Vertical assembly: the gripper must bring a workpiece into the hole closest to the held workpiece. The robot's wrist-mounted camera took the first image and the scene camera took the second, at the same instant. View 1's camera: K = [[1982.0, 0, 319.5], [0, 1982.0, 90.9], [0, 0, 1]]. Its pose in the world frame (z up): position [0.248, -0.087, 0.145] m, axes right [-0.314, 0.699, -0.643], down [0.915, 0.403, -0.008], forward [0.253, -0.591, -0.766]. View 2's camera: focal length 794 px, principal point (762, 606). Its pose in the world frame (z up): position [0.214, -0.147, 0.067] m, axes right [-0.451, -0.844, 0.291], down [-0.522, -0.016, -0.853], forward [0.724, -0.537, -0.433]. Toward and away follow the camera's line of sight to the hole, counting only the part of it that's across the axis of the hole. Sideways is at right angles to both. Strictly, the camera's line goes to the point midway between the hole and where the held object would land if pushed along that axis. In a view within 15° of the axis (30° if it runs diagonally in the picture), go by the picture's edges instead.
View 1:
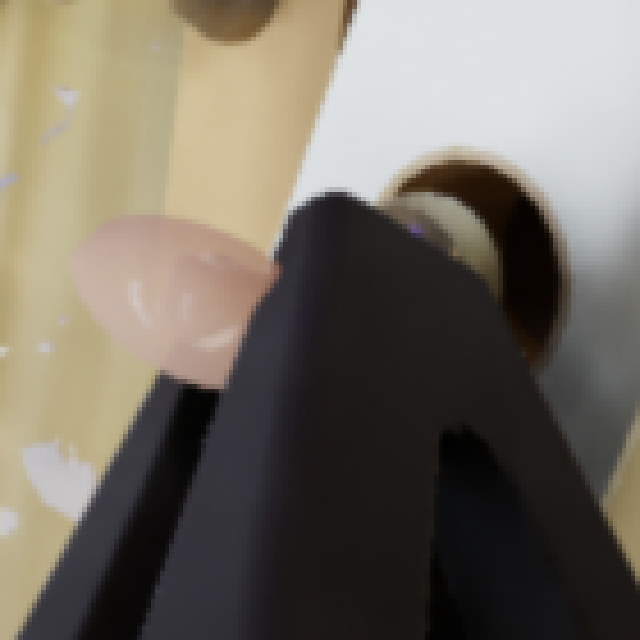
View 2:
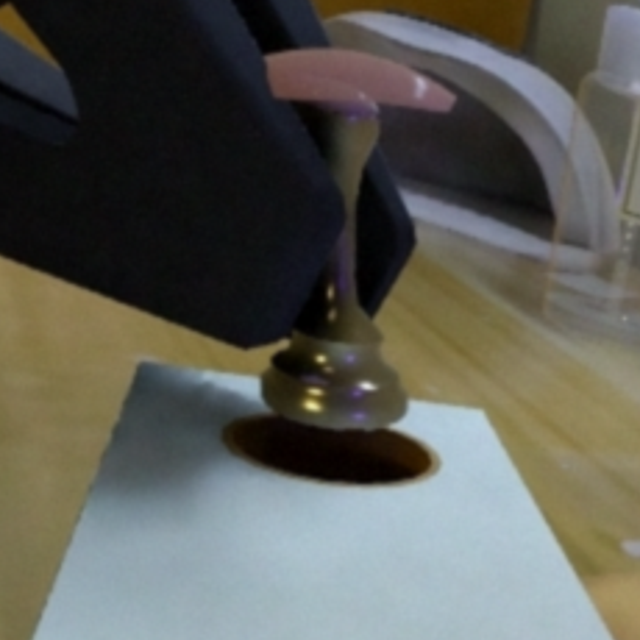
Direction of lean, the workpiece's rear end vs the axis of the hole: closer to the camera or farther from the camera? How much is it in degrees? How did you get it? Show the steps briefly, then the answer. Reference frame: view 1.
If it were straight, the workpiece would be seen about 37° from end-on
It's seen about 34° from end-on
Its rear end leans 37 - 34 = 3° closer to the camera, so its leading end points farther from the camera
Final answer: 3° closer
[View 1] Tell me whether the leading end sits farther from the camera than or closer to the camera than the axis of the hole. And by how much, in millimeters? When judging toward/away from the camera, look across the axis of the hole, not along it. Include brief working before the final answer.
View 1: leading end at (430, 279), hole at (461, 277)
View 2: leading end at (336, 405), hole at (337, 447)
Let g be the gap along the axis, d the offset away from view 1's camera, and s the offset downward in view 1
s ≈ 0.0 mm
In view 1 it looks 2.0 mm out along the axis: 0.59 g + 0.81 d = 2.0
In view 2 it looks 3.5 mm out along the axis: 0.93 g + 0.22 d + 0.29 s = 3.5
Solving: g = 3.8 mm, d = -0.3 mm
Final answer: 0.3 mm closer
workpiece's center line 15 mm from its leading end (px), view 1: (289, 293)
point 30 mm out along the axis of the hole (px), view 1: (138, 311)
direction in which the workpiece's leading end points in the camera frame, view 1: [0.60, 0.02, 0.80]
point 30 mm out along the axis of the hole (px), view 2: (362, 60)
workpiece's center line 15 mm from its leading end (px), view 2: (337, 221)
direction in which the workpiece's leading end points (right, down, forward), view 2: [-0.27, 0.83, 0.49]
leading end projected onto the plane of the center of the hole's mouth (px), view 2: (334, 447)
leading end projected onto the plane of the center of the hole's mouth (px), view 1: (465, 276)
